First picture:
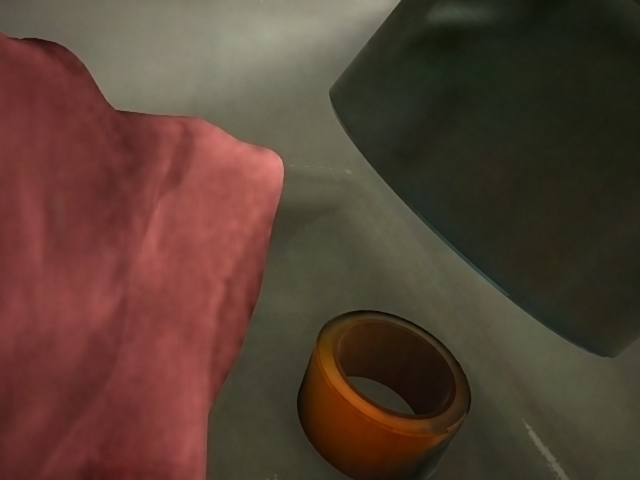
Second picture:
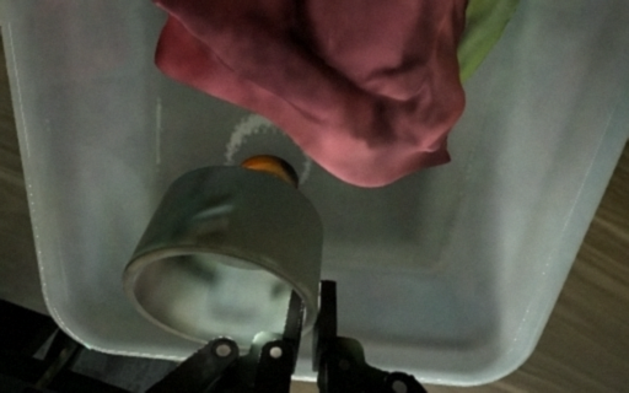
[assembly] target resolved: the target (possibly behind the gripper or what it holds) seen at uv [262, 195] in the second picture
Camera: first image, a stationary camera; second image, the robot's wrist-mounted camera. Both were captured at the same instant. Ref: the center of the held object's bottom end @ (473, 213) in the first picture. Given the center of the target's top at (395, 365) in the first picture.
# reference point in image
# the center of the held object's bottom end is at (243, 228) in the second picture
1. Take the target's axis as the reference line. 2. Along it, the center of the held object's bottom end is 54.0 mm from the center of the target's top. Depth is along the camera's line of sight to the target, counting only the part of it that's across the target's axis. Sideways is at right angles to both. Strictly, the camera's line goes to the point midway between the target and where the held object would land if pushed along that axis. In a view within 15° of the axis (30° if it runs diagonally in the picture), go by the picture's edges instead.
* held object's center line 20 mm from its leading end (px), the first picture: (538, 147)
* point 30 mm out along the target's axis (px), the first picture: (433, 282)
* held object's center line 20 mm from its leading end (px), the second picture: (234, 259)
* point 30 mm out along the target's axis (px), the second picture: (257, 213)
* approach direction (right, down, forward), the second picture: [-0.02, -0.35, 0.94]
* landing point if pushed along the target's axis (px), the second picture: (256, 193)
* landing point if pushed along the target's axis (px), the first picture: (397, 377)
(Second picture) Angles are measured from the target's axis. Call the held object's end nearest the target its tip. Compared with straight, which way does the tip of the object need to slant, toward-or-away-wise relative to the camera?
Away from the camera
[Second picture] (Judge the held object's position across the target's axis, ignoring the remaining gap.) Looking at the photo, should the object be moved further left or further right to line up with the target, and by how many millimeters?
Further right, 4.4 mm
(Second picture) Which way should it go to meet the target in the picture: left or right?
Right
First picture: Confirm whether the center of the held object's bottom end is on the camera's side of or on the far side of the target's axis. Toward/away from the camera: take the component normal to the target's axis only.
camera's side
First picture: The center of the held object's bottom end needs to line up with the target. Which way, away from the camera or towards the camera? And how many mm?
4.0 mm away
